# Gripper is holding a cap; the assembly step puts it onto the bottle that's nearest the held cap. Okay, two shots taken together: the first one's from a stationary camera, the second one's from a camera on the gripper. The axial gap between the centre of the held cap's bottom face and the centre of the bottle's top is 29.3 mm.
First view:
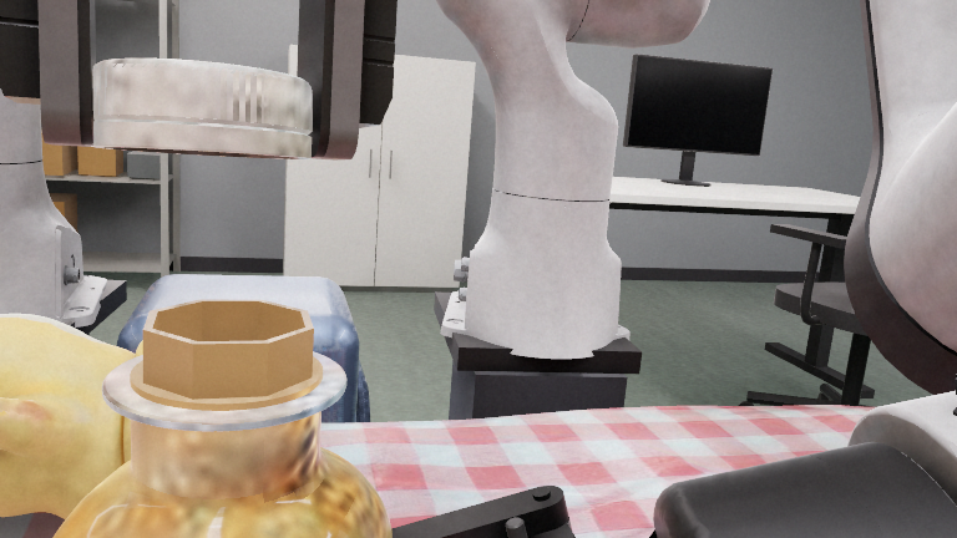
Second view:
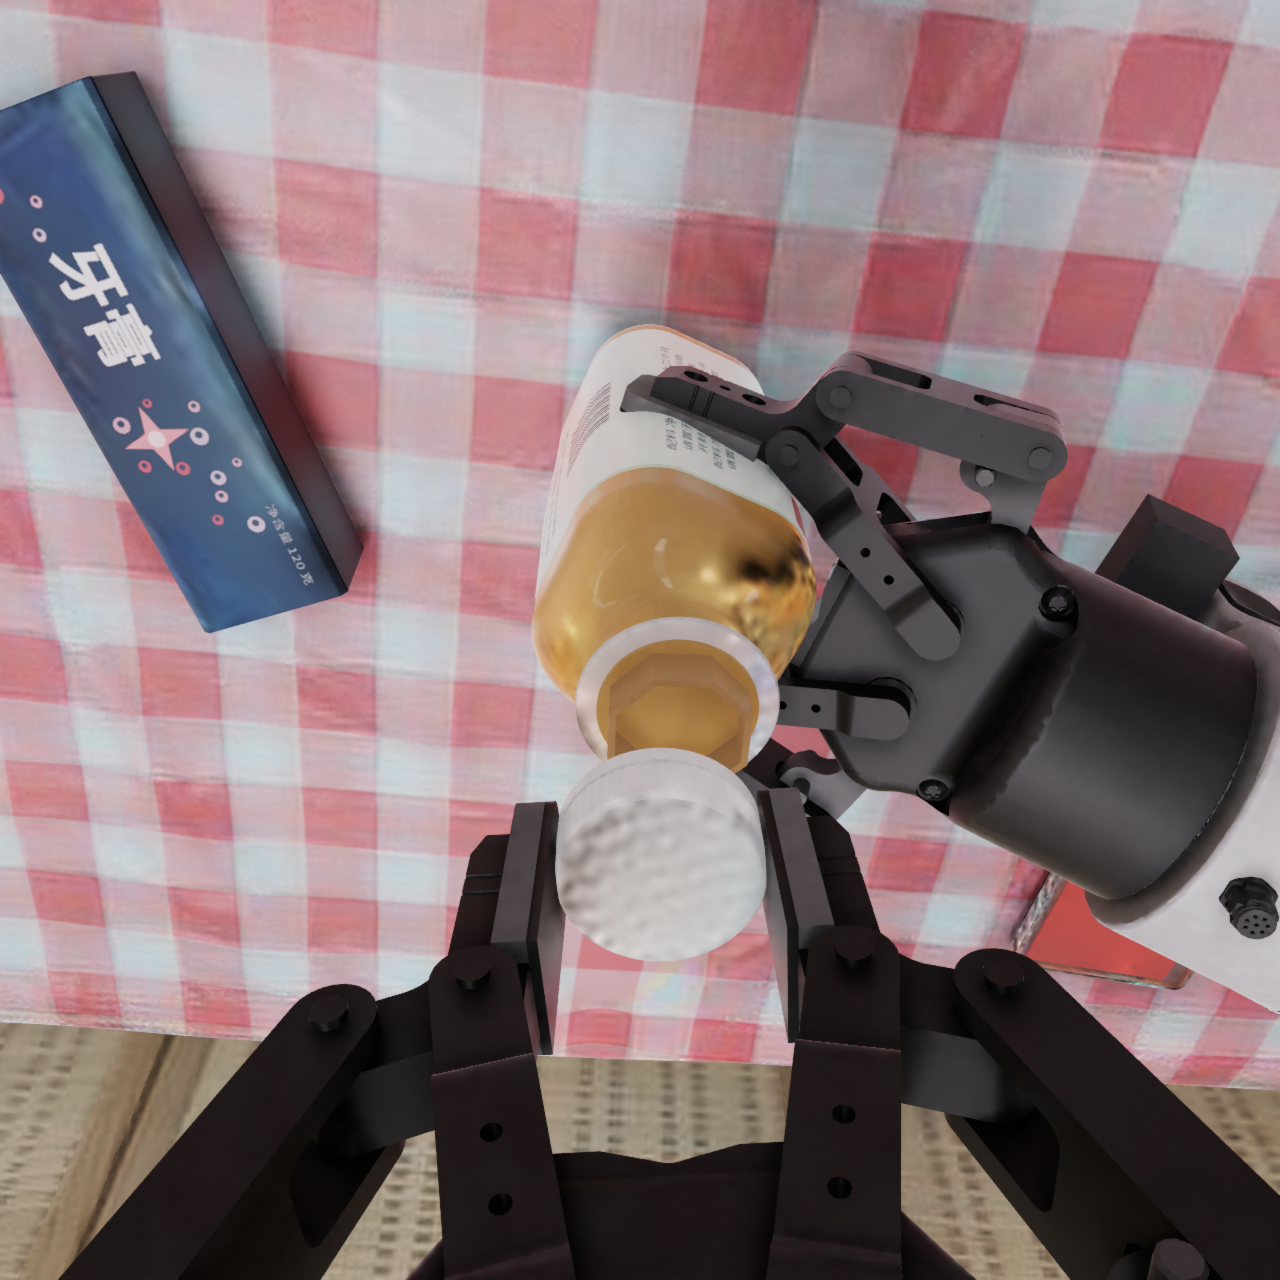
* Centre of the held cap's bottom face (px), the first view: (205, 153)
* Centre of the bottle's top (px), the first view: (230, 319)
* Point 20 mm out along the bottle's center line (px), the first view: (232, 208)
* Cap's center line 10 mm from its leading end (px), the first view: (206, 94)
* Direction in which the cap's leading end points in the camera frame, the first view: [-0.05, 0.99, 0.11]
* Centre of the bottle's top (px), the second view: (679, 740)
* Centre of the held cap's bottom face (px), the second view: (659, 833)
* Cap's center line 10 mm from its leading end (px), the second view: (660, 869)
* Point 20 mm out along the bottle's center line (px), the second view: (682, 806)
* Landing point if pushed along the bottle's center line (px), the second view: (657, 733)
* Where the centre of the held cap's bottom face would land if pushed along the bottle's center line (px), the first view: (205, 317)

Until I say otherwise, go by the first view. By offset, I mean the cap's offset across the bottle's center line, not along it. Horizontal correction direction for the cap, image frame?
right

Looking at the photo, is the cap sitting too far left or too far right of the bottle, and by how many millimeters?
Too far left, 4.4 mm

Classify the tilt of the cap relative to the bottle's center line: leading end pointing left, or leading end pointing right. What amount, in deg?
0 deg

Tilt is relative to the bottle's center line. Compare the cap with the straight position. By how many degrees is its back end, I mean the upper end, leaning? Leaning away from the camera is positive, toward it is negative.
+6°

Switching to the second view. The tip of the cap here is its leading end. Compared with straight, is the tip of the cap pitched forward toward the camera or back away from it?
The tip is pitched back away from the camera.

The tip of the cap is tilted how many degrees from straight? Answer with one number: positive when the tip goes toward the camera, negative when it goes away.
-6°
